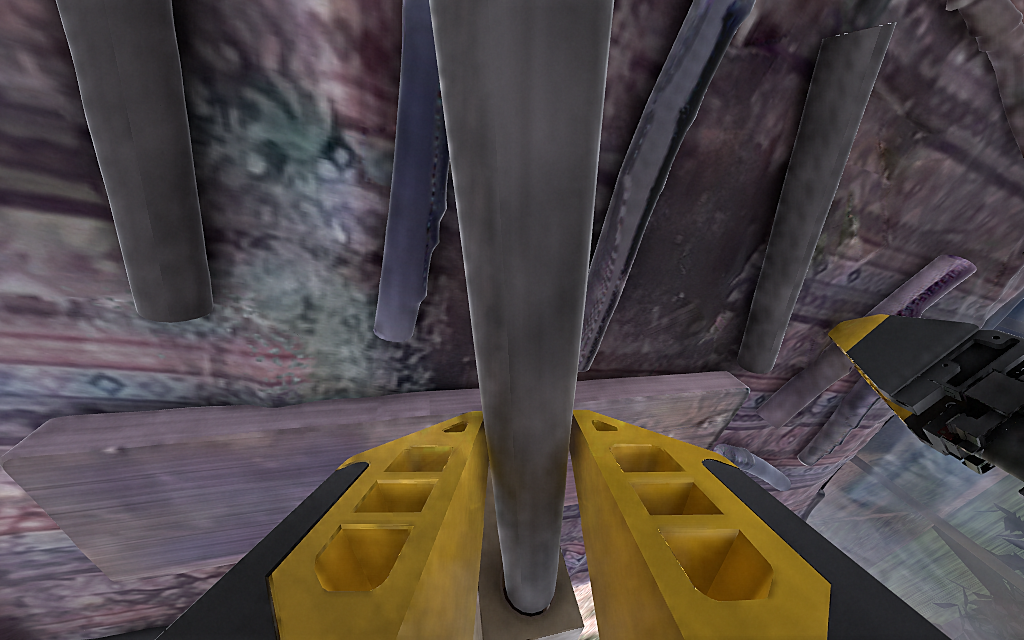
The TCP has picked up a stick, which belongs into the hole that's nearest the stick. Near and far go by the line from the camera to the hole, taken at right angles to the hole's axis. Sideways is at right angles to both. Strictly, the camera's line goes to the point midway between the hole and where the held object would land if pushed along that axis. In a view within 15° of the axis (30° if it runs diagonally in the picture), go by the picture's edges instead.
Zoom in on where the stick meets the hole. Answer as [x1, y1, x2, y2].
[460, 380, 720, 640]
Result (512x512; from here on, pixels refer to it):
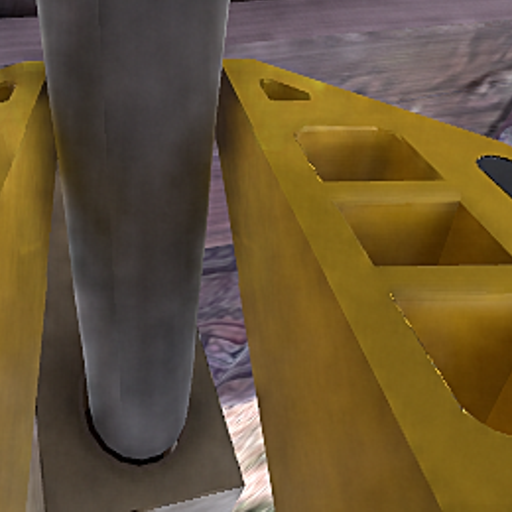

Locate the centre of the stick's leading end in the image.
[138, 394]

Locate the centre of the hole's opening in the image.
[134, 398]

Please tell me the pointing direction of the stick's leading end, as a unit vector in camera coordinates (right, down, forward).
[0.04, 0.84, 0.54]

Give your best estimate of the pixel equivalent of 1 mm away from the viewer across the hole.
4.8

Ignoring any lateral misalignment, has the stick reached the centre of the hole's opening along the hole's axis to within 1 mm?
No

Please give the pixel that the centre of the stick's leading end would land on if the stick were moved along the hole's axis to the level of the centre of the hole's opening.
[134, 406]

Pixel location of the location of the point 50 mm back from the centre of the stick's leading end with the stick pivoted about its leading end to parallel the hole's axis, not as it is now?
[177, 270]

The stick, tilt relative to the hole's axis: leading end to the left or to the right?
Right

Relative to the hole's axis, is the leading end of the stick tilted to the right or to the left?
Right

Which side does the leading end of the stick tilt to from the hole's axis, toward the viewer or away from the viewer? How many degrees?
Away, 8 degrees

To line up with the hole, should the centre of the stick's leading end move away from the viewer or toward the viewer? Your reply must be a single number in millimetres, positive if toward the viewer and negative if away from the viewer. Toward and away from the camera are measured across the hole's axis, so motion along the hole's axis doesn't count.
-1.6

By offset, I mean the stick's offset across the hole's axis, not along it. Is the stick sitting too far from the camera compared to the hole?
No
